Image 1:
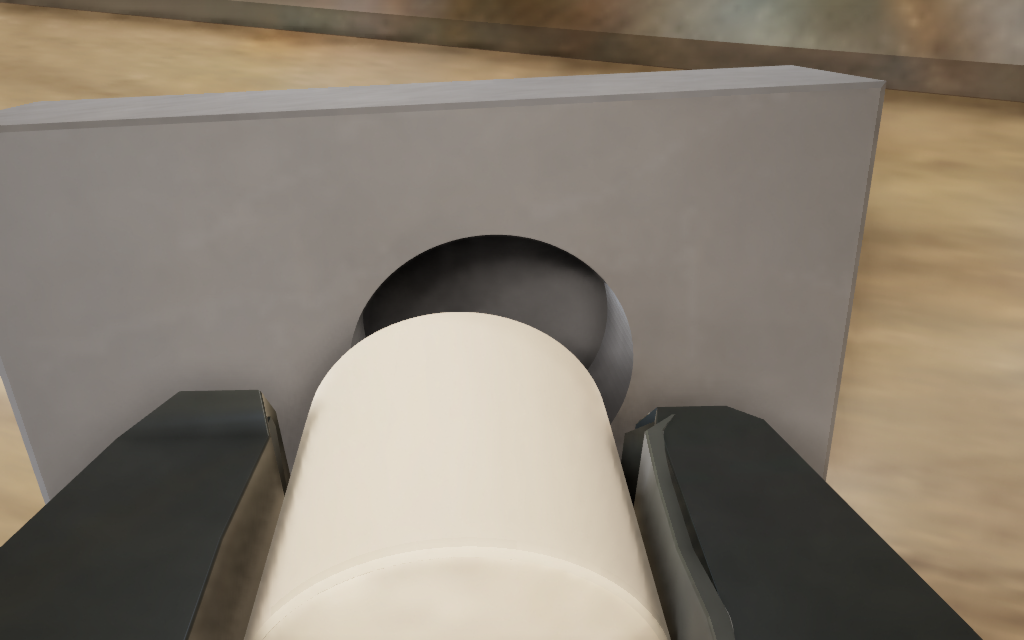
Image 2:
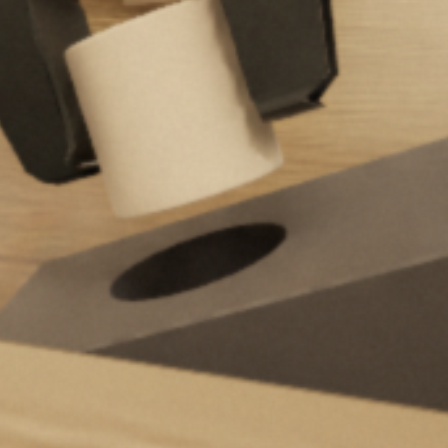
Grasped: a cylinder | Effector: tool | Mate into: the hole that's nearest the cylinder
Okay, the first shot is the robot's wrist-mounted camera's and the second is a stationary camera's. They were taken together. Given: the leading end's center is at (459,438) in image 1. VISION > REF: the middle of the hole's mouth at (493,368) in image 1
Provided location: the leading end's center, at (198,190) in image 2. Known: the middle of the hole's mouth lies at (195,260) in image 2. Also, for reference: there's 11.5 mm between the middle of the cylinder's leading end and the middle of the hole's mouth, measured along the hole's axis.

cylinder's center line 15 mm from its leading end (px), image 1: (459,545)
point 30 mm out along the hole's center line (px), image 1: (516,538)
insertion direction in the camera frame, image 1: [-0.08, -0.39, 0.92]
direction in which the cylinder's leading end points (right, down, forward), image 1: [-0.06, -0.46, 0.88]
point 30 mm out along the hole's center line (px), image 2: (137,101)
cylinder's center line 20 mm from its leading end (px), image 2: (163,80)
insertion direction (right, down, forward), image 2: [0.37, 0.90, 0.22]
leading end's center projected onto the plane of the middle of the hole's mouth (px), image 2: (220,250)
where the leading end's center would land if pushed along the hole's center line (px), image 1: (457,385)

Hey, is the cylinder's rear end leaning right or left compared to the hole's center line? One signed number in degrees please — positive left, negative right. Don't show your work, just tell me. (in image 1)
1

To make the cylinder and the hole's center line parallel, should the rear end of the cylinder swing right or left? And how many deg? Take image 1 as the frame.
1 degree right

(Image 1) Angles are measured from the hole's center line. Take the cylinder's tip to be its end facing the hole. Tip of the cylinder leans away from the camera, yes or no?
No

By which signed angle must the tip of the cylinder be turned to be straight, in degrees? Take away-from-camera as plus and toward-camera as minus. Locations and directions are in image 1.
+5°

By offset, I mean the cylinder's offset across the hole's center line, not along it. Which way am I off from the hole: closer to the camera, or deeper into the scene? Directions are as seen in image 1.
Deeper into the scene.

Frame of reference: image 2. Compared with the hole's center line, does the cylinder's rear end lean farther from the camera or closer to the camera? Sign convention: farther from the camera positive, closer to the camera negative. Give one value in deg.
4

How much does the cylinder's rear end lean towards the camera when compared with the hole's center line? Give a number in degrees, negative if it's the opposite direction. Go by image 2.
-4

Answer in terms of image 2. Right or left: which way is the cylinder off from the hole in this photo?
It's off to the right.
